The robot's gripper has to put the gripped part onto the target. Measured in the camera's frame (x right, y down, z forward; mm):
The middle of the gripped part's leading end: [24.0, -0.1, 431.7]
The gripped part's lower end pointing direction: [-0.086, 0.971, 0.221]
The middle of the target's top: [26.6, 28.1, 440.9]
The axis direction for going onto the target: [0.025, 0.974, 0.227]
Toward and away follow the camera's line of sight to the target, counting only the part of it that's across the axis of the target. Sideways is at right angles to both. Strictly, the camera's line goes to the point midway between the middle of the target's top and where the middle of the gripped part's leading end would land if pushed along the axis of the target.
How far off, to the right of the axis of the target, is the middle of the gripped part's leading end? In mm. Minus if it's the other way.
-2
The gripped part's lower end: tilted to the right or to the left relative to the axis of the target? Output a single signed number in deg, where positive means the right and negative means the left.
-6
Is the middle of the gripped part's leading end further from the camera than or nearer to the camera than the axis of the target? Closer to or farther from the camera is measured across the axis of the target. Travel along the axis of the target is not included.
Nearer
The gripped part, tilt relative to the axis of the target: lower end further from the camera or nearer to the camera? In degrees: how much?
Nearer, 1 degree
